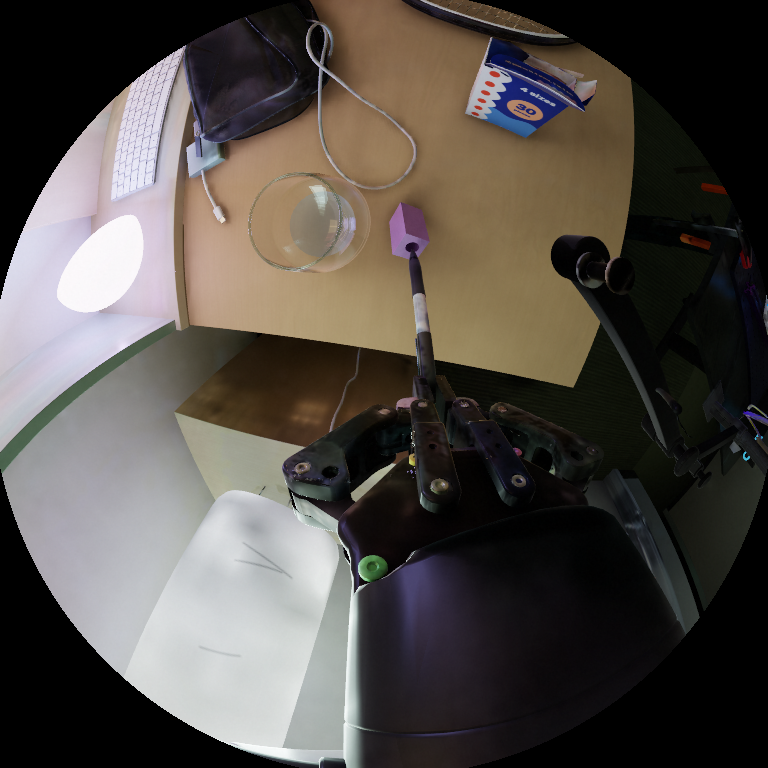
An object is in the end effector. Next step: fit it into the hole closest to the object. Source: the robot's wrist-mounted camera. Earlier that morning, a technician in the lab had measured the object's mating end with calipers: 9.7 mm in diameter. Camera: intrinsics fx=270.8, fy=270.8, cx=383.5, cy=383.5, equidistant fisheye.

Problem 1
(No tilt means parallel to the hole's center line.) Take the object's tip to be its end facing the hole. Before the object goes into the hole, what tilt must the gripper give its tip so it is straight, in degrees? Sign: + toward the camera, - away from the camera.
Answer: -2°

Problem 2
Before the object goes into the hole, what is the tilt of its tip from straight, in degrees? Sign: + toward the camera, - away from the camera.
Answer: +2°
